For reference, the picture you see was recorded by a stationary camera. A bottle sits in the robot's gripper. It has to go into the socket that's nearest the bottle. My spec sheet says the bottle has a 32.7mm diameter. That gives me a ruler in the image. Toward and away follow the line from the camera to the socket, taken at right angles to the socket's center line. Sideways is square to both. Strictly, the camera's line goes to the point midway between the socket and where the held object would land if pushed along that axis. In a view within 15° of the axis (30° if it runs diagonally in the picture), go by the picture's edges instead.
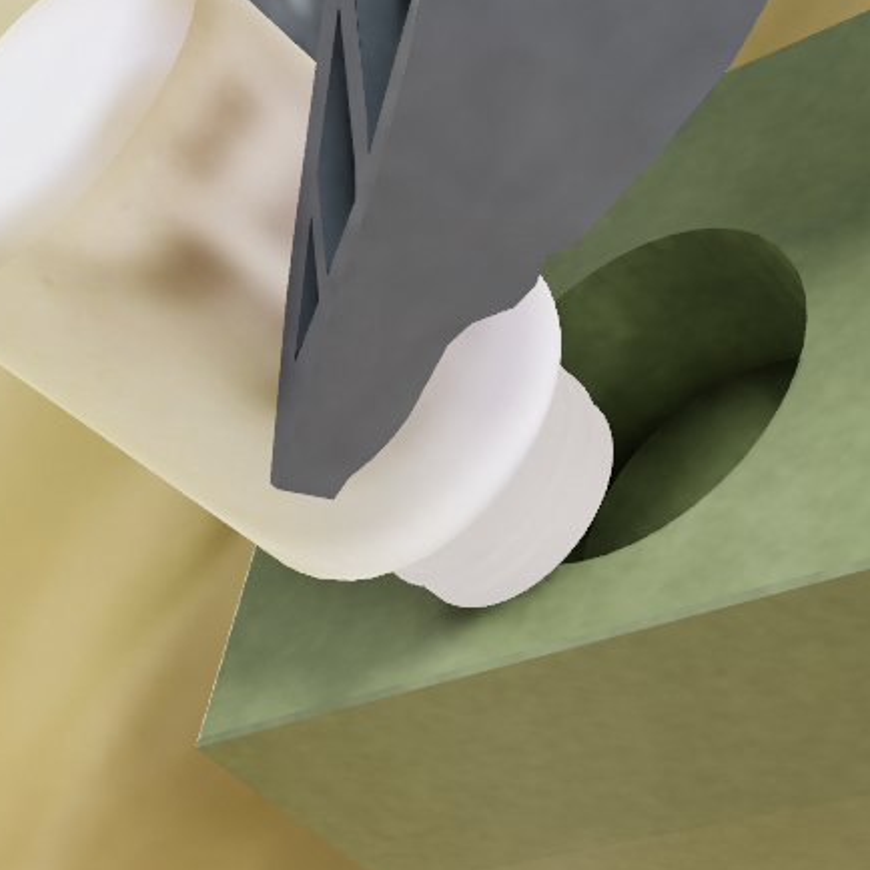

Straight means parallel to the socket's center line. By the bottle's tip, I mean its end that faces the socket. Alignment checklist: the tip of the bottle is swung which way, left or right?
right
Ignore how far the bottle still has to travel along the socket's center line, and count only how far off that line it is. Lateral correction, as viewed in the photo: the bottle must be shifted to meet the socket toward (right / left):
Right
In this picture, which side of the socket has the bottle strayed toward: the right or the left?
It has strayed toward the left.
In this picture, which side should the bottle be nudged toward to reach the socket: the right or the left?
It should be nudged toward the right.
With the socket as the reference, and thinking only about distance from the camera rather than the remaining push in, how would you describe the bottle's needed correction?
Further from the camera
